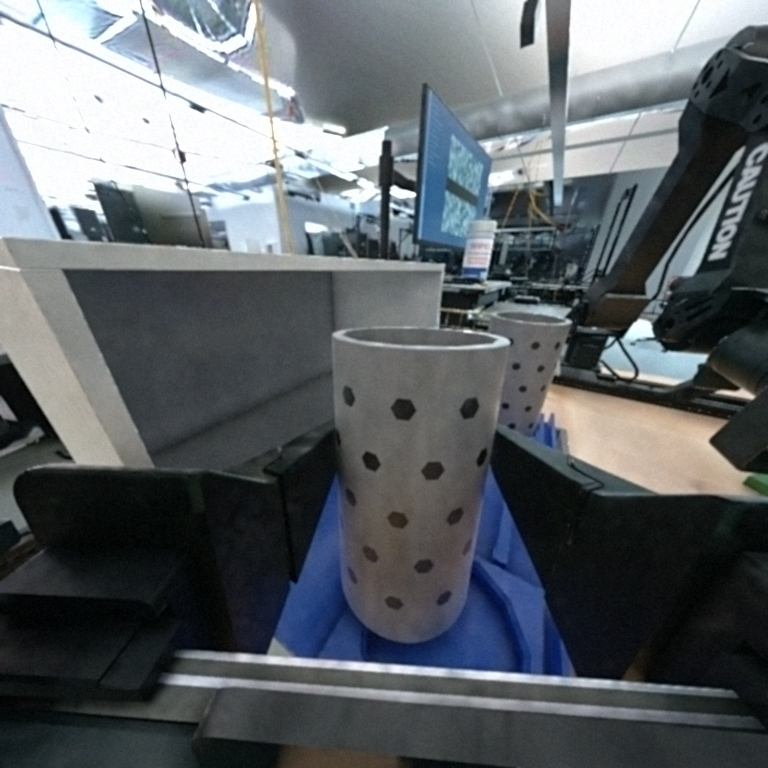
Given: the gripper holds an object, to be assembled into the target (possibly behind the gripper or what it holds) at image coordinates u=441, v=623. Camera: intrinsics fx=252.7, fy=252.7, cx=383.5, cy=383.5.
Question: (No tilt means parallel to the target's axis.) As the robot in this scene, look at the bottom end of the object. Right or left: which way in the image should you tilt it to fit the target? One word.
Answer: left

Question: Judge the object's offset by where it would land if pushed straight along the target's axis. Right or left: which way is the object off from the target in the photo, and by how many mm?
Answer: Left, 20.0 mm

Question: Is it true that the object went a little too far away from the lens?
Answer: Yes

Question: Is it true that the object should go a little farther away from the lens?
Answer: No

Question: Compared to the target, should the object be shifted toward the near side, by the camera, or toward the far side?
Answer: Toward the near side, 13.8 mm.

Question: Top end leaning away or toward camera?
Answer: away
